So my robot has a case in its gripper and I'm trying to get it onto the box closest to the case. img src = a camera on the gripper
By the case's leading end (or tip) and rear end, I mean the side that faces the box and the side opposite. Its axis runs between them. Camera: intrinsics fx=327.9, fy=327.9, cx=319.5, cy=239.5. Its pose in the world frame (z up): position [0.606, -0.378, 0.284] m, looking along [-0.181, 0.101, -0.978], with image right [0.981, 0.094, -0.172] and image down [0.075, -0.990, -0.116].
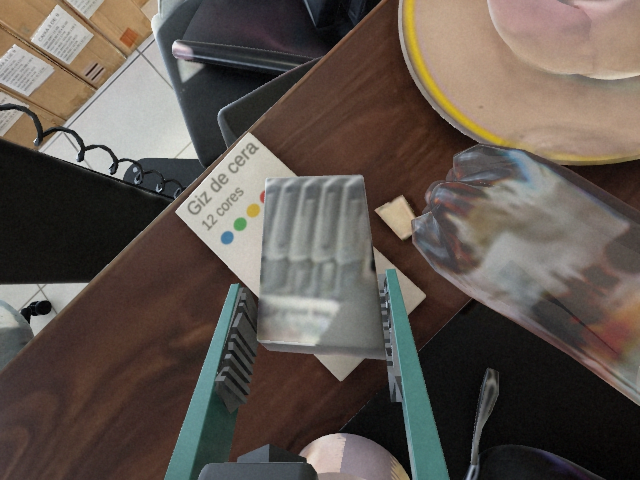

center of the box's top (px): (290, 250)
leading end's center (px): (321, 265)
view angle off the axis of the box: 16°
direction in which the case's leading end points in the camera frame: [0.20, 0.46, 0.87]

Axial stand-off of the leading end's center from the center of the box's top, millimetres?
Can't tell exactly at this size: roughly 39 to 63 mm. A closer look would help.
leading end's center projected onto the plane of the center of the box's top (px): (333, 267)

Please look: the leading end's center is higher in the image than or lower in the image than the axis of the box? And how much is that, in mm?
13 mm lower

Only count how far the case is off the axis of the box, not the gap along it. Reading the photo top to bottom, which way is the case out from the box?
Toward the bottom

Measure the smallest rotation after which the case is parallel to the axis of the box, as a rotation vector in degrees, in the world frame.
[21, 4, 0]

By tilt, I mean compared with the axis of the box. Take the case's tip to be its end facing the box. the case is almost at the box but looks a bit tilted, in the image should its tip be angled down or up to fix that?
its tip should be angled up.

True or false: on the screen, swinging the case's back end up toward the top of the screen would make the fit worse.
True

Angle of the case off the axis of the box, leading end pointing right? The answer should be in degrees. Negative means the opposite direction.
2

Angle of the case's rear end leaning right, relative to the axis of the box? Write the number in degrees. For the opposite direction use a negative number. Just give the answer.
-2

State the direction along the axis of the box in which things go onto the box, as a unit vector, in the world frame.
[0.00, 0.00, -1.00]
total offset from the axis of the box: 33 mm
